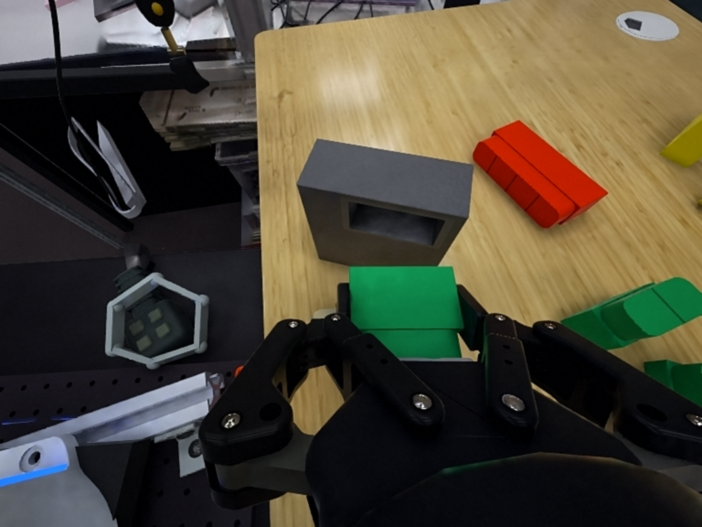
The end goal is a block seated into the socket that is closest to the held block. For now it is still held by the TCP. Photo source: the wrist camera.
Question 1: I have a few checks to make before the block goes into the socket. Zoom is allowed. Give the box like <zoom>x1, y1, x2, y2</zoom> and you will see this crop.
<zoom>330, 180, 590, 440</zoom>
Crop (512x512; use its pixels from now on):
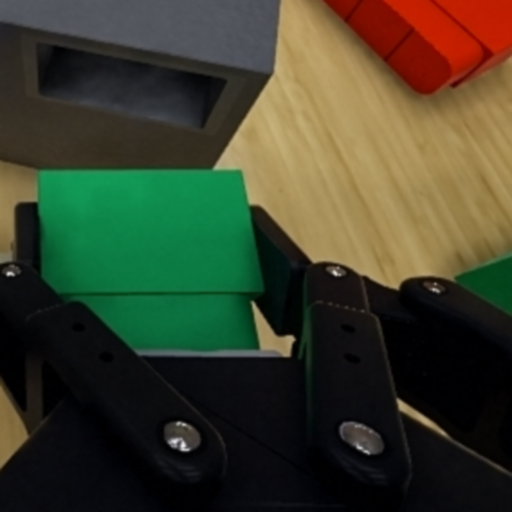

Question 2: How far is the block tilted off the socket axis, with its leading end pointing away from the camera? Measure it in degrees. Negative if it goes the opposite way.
1

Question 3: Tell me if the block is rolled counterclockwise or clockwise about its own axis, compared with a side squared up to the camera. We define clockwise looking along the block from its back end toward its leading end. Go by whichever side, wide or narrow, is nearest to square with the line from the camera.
clockwise

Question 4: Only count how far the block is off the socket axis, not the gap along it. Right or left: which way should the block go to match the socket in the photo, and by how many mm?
Left, 10 mm

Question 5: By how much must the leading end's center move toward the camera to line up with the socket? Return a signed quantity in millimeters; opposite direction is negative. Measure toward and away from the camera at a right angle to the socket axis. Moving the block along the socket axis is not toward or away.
3

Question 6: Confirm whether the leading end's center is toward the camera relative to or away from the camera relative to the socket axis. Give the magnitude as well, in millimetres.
away, 3 mm

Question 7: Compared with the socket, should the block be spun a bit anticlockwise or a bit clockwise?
anticlockwise

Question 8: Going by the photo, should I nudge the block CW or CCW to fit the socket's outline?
Nudge it 2° CCW.

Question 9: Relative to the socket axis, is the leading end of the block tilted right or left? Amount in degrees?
left, 15 degrees
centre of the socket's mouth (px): [124, 88]
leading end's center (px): [132, 190]
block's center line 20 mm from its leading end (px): [138, 248]
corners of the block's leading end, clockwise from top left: [37, 170], [243, 169], [212, 208], [37, 209]
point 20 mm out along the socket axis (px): [112, 135]
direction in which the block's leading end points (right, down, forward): [-0.01, -0.89, 0.46]
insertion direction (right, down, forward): [0.26, -0.87, 0.41]
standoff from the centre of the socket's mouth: 37 mm
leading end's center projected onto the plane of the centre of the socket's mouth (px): [151, 98]
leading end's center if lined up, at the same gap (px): [102, 180]
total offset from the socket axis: 11 mm
